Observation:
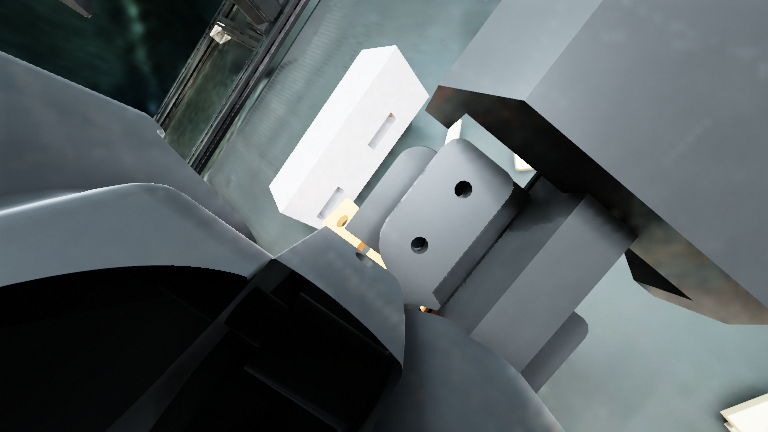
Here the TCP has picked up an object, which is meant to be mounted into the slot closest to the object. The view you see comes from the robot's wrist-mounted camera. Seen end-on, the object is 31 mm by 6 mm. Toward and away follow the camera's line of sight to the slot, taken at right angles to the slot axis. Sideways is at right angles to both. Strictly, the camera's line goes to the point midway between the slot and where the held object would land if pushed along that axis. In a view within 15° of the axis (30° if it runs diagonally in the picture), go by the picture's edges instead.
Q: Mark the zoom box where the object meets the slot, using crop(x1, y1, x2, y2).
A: crop(290, 140, 400, 250)
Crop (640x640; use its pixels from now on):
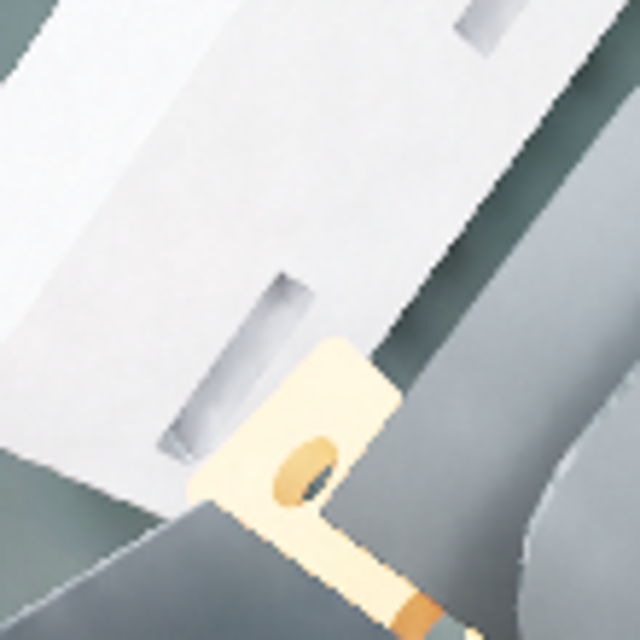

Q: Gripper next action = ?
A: Turn the object 10° counterclockwise, as seen from its back end. Then push it straight in.
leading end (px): (272, 417)
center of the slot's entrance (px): (236, 370)
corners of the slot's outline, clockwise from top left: (279, 268), (319, 294), (195, 468), (152, 448)
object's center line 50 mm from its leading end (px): (427, 612)
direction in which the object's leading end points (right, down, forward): [-0.50, -0.46, 0.73]
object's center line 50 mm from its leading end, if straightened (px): (431, 611)
